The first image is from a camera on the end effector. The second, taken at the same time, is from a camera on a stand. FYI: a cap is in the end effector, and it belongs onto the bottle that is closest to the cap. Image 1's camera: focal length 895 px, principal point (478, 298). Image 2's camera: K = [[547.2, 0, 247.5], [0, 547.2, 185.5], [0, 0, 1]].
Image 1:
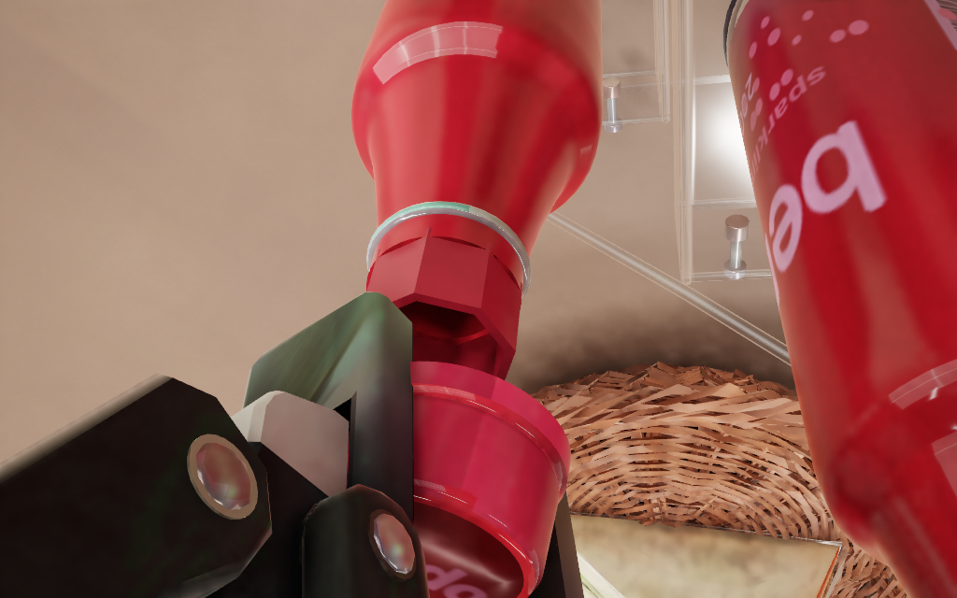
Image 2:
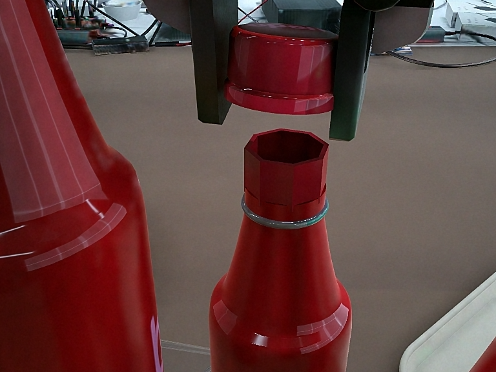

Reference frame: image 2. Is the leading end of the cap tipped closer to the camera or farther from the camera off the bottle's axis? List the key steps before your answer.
Leading end at (279, 99)
10 mm back along its center line: (283, 60)
If it were straight, that would be at (281, 61)
The difference has a component of 1.7 px farther from the camera
At about 1.24 px/mm, that's 1.7 / 1.24 = 1.4 mm
Its rear end leans asin(1.4 / 10) = 8° that way, so its leading end points closer to the camera
So: closer
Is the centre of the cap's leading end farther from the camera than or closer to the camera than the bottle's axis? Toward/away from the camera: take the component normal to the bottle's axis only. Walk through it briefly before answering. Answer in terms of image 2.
Image 2: leading end at (279, 99), bottle at (286, 146)
Image 1: leading end at (458, 437), bottle at (432, 355)
Let g be the gap along the axis, d the offset away from image 2's camera, and s the offset to the right in image 2
s ≈ -2.4 mm
In image 2 it looks 12.1 mm out along the axis: 0.9 g + 0.44 d = 12.1
In image 1 it looks 5.3 mm across the axis (right is positive): -0.58 d - 0.82 s = 5.3
Solving: g = 16.3 mm, d = -5.7 mm
So: closer
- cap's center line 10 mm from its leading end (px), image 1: (436, 504)
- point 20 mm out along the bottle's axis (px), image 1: (409, 468)
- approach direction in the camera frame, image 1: [0.10, -0.68, 0.73]
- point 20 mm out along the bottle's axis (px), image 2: (289, 78)
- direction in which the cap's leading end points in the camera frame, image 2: [-0.08, 0.92, 0.39]
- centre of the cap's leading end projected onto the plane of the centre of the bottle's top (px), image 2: (277, 155)
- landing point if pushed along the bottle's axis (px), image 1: (472, 346)
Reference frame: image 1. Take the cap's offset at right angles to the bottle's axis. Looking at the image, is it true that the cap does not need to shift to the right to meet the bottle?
Yes
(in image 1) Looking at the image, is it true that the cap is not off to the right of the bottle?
No
